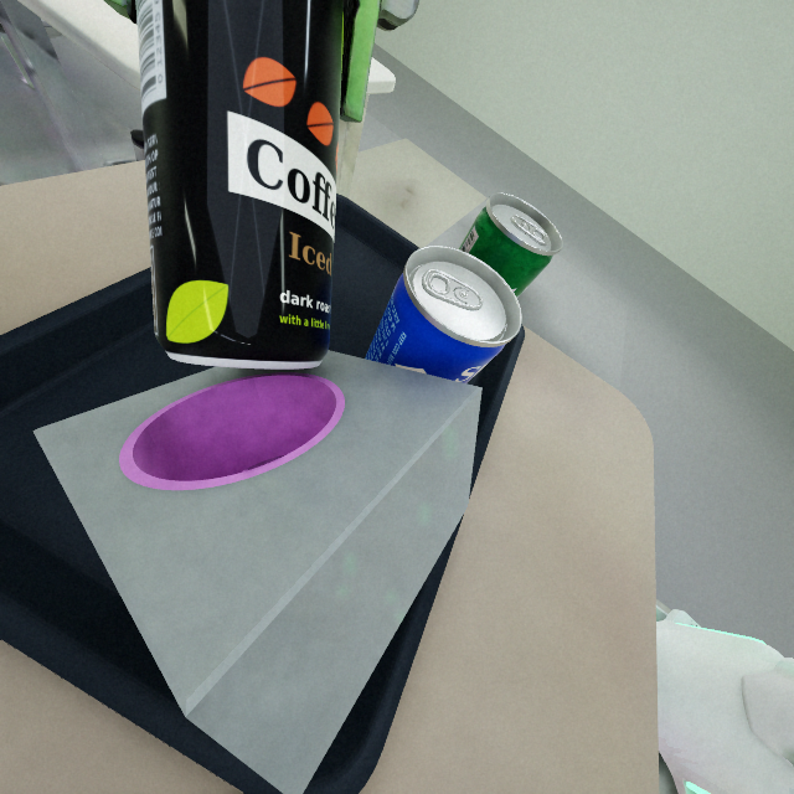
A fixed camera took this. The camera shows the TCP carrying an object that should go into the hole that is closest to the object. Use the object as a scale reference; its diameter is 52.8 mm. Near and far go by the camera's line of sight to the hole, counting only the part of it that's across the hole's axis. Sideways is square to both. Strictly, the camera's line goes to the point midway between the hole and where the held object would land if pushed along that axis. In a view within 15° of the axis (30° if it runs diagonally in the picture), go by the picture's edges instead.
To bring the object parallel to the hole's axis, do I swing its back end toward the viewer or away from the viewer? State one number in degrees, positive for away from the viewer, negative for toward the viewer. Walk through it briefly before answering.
If it were straight, the object would be seen about 71° from end-on
It's seen about 85° from end-on
Its back end leans 85 - 71 = 14° away from the viewer, so its leading end points toward the viewer
Answer: -14
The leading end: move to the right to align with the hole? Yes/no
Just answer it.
no
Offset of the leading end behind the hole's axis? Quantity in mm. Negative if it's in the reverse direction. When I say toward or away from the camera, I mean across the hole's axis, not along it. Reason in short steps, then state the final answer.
Leading end at (252, 362), hole at (245, 413)
Gap along the axis ≈ 8.6 mm
Pushed straight in, it lands at (259, 383)
Its miss has a component of 25.8 px away from the viewer
Scale that way ≈ 1.26 px/mm
Offset = 25.8 / 1.26 = 20.5 mm
Answer: 20.5
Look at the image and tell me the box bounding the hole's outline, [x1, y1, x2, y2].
[132, 375, 336, 480]
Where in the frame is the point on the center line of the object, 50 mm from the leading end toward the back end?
(252, 209)
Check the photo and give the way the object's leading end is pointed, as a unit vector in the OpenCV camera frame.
[-0.09, 0.98, 0.17]
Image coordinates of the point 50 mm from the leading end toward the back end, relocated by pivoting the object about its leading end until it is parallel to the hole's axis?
(198, 191)
